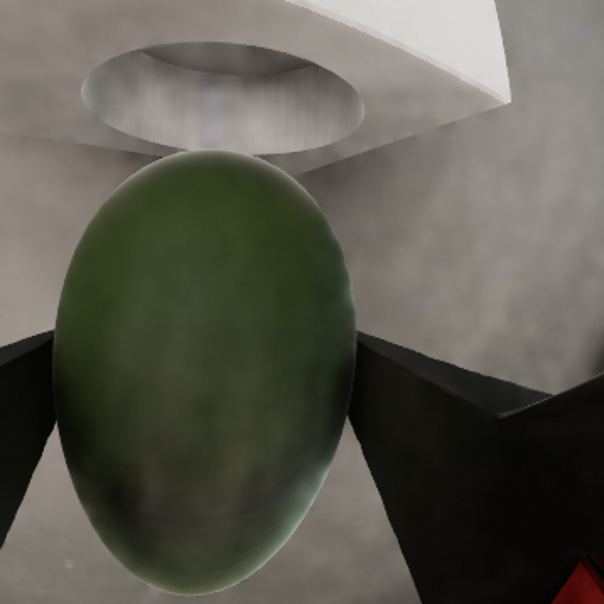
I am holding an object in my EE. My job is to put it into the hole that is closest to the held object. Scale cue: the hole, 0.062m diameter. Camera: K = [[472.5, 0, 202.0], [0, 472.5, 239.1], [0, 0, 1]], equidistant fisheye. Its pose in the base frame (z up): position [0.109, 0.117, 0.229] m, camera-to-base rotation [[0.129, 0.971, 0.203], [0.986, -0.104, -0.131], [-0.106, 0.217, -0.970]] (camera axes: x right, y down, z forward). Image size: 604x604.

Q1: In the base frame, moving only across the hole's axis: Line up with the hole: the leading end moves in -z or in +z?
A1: +z

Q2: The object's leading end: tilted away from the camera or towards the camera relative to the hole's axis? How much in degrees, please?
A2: Away, 1°

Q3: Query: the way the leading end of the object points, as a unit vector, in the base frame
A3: [-0.92, 0.17, -0.35]

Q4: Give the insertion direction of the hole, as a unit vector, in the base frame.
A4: [-0.93, 0.17, -0.33]

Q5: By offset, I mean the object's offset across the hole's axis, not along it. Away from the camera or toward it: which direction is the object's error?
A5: Away from the camera.

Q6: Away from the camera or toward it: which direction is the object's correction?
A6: Toward the camera.
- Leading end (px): [220, 156]
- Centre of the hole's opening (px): [222, 112]
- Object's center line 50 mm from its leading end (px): [202, 378]
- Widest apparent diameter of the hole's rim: 284 px
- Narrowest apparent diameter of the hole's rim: 110 px
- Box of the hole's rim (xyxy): [81, 41, 363, 154]
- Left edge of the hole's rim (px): [85, 105]
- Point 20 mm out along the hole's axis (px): [215, 201]
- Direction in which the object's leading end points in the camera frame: [0.08, -0.99, 0.13]
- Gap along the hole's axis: 8.4 mm
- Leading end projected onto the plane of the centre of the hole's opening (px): [223, 122]
